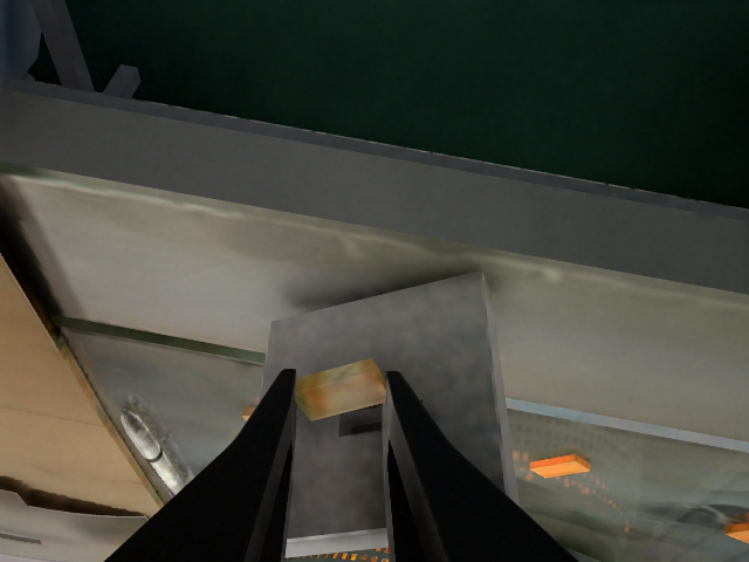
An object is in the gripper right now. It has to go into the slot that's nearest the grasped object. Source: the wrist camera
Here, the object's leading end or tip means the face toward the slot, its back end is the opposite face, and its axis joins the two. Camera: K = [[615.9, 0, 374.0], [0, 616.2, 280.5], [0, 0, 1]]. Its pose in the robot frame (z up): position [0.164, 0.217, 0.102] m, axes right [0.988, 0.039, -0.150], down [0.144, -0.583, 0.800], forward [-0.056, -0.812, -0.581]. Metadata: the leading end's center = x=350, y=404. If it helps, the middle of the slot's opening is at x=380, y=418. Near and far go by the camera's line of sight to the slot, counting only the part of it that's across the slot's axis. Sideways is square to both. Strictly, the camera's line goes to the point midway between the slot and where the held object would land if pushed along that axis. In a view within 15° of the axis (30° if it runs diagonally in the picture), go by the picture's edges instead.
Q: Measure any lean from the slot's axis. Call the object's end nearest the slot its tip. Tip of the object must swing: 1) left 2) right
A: 2
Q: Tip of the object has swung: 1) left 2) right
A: 1
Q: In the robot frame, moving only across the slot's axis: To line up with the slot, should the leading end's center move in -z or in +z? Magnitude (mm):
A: -z, 2.2 mm
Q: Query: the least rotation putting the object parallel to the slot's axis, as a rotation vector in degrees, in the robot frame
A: [3, 2, 3]
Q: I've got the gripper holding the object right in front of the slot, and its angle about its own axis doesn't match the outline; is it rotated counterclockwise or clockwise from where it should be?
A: It's rotated 7° counterclockwise from where it should be.
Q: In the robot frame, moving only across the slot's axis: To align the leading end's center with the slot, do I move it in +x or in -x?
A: +x
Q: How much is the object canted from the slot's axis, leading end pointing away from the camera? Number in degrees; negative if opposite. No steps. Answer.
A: 0
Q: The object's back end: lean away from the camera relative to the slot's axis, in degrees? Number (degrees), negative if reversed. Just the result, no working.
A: 0
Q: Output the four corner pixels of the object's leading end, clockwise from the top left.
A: x=311, y=408, x=390, y=387, x=391, y=400, x=311, y=421
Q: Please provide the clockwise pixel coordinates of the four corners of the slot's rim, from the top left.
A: x=339, y=414, x=422, y=399, x=423, y=422, x=338, y=437
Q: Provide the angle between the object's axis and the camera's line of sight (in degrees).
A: 38 deg
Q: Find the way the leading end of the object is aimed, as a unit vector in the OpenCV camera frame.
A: [0.33, 0.64, 0.69]
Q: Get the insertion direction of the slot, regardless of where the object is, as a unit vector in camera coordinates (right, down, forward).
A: [0.39, 0.59, 0.71]
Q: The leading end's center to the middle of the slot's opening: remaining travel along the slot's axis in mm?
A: 12.0 mm
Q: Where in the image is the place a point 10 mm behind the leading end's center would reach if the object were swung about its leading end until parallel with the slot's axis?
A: x=331, y=383
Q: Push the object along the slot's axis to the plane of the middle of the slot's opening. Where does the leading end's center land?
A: x=371, y=427
